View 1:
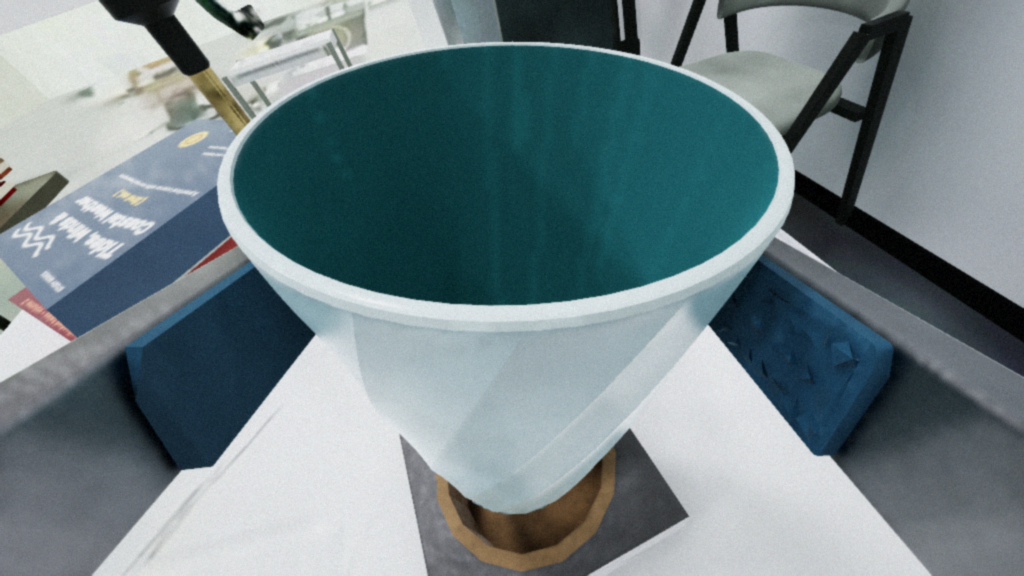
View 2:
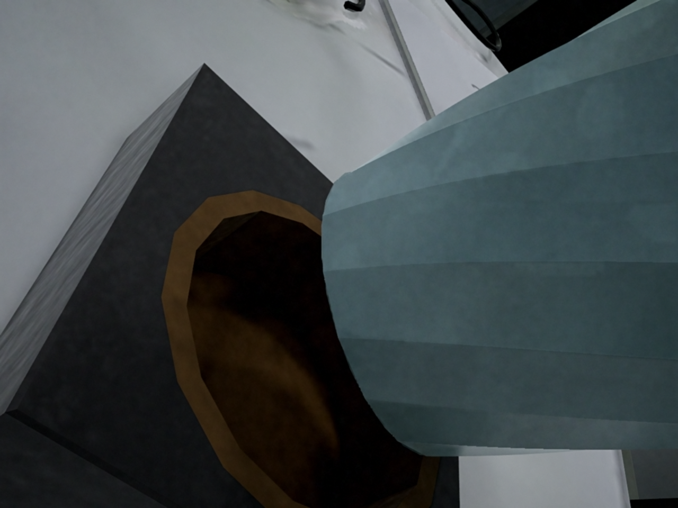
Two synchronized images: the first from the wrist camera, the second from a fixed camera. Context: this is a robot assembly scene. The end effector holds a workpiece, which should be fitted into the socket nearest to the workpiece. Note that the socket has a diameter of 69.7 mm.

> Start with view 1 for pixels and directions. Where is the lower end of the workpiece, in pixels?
[513, 432]

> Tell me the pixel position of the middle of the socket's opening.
[521, 457]

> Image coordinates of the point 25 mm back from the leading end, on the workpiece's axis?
[512, 404]

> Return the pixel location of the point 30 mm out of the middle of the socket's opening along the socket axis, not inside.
[505, 432]

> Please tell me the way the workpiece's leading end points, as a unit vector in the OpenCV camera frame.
[0.01, 0.68, 0.73]

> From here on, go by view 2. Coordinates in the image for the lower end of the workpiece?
[401, 307]

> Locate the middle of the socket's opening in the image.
[321, 353]

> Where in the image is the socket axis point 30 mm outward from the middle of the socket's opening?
[434, 288]

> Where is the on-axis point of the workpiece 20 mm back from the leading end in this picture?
[495, 279]

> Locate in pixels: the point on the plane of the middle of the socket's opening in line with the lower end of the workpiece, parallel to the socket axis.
[330, 348]

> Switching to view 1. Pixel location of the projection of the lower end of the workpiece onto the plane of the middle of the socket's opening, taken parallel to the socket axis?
[523, 449]

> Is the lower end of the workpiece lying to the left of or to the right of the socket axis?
right

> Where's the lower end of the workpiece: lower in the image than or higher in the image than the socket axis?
higher

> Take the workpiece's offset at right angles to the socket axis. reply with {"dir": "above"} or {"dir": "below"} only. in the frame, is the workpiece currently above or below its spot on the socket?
{"dir": "above"}

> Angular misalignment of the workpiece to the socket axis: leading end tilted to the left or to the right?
left

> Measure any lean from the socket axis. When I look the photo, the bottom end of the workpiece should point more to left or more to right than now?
right

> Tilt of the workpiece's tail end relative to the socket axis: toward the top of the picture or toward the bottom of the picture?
up
